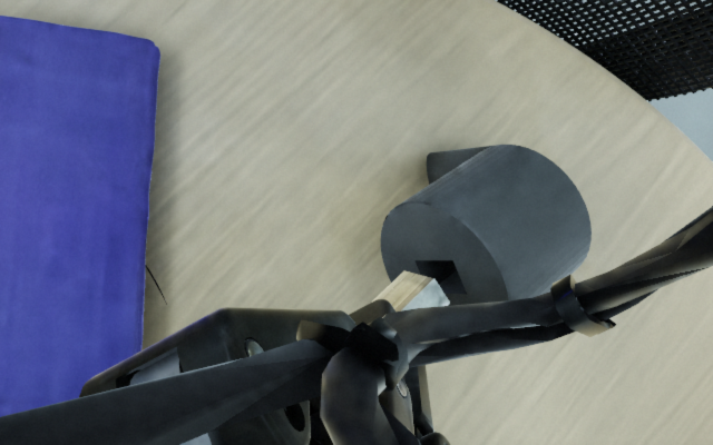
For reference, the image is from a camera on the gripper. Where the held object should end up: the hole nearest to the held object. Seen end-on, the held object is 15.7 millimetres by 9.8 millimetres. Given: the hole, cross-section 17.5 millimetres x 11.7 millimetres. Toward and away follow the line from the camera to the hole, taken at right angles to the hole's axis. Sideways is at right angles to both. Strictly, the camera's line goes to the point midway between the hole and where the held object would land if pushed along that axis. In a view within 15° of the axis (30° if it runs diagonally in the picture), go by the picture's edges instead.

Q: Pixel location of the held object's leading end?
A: (427, 285)
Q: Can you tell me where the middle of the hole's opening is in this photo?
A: (440, 277)
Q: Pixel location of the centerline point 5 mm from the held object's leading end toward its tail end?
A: (416, 296)
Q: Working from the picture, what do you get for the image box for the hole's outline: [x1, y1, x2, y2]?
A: [414, 260, 467, 294]
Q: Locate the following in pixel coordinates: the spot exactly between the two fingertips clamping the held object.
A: (375, 340)
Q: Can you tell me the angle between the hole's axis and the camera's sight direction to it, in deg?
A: 53 degrees
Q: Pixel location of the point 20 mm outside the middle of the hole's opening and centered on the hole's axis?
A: (397, 310)
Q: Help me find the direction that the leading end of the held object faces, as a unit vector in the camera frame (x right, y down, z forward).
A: [0.70, -0.62, 0.36]
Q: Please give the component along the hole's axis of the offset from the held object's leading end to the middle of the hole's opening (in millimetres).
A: 8 mm
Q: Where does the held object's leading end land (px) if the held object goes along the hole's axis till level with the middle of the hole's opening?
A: (445, 272)
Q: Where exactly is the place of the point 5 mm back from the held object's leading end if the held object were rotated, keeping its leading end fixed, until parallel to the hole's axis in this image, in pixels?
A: (416, 294)
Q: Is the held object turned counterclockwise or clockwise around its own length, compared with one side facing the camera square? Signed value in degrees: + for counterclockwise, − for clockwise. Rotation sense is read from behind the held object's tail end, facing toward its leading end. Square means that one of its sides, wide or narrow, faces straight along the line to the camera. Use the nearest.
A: -32
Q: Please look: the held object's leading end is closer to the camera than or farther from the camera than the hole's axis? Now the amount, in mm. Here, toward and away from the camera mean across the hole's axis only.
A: Closer, 3 mm
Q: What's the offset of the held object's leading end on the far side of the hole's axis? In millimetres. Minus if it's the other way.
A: -3
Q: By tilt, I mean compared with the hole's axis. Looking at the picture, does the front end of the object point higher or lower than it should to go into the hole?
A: higher
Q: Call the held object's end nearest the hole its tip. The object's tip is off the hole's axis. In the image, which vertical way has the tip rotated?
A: Up
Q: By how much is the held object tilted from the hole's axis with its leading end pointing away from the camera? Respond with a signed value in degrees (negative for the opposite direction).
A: -13
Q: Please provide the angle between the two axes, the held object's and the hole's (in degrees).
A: 15 degrees
